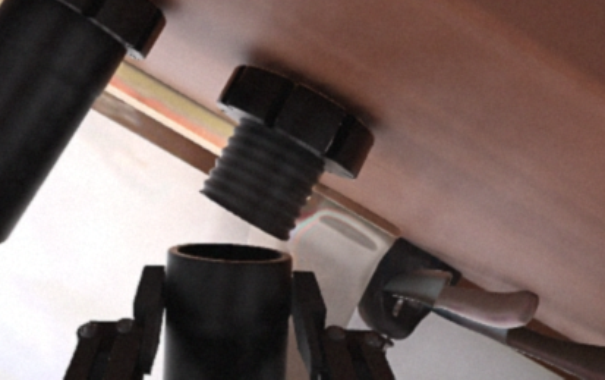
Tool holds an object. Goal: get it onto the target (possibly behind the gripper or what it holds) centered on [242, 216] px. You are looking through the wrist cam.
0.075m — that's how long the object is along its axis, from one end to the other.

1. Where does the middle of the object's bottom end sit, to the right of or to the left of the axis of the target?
right
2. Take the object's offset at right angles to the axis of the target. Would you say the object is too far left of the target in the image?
No
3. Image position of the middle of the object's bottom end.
[229, 251]
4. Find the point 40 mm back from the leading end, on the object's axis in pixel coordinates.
[224, 376]
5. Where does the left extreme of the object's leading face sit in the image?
[168, 247]
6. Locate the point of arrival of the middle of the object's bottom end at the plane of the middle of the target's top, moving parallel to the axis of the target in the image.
[247, 219]
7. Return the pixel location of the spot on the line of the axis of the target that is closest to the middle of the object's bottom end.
[224, 248]
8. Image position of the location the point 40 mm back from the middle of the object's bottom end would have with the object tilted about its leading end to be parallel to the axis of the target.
[171, 359]
